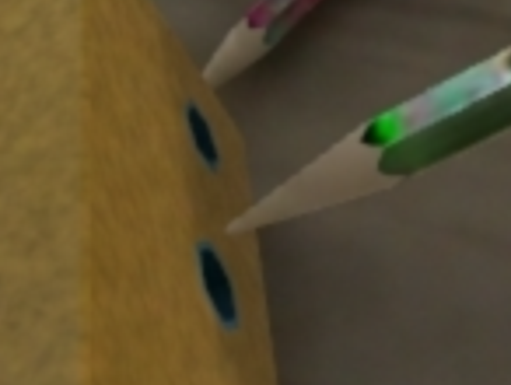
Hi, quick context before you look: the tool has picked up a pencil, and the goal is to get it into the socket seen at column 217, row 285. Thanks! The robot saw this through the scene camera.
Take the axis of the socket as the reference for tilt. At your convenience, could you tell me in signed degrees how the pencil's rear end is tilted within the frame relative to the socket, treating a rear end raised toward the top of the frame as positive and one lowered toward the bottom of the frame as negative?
+9°
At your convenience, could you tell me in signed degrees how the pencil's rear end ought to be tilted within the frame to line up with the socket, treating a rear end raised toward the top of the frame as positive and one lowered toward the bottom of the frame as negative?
-9°
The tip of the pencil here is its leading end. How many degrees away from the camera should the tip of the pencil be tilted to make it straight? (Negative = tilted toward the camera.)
-4°
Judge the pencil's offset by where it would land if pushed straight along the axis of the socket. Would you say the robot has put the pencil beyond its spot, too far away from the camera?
No
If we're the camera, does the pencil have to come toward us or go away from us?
away from us
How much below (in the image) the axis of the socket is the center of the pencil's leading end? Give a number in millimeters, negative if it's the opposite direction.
-6
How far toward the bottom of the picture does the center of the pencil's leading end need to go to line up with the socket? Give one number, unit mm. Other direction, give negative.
6
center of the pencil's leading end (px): [227, 231]
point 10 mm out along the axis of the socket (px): [299, 261]
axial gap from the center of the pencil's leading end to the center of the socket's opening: 5 mm
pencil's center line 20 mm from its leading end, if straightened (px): [410, 175]
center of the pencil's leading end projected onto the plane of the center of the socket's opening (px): [184, 245]
